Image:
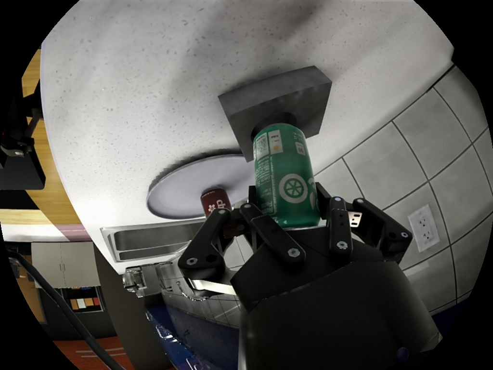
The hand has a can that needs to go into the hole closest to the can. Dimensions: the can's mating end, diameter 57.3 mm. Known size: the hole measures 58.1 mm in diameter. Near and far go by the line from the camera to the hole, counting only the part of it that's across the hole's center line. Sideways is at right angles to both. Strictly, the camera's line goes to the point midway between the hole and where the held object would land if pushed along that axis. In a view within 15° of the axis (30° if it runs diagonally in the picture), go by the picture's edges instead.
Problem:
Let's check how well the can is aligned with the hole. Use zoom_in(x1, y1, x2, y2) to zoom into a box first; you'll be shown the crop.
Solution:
zoom_in(180, 70, 370, 260)
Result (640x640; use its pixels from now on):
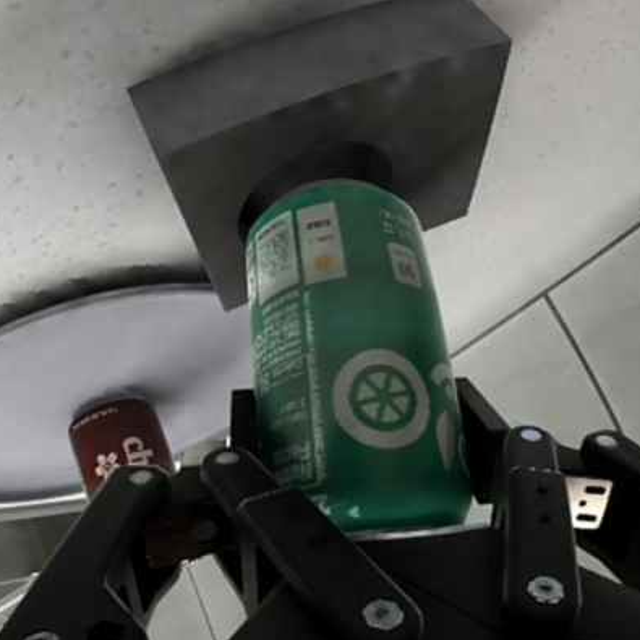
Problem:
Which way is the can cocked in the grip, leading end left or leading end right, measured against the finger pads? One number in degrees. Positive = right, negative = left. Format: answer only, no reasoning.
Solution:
+0.6
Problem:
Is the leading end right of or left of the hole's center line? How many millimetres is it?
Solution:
Right, 1 mm
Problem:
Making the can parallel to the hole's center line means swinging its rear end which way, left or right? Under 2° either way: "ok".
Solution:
Right
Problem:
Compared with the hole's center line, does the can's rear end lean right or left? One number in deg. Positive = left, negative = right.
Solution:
+16.7
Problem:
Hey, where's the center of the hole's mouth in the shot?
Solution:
(317, 204)
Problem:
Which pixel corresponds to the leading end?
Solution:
(331, 224)
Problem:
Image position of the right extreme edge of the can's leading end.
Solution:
(399, 205)
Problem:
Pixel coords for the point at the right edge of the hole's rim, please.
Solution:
(391, 163)
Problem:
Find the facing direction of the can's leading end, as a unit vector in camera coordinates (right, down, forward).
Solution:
[-0.03, -0.93, 0.37]
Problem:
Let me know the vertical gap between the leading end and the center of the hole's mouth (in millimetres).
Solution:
10 mm
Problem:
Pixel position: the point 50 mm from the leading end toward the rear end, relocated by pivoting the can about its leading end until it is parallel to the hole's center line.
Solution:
(401, 351)
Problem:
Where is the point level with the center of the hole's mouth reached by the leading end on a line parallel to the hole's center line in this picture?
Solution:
(318, 203)
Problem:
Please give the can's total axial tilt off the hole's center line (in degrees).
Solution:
18.5°
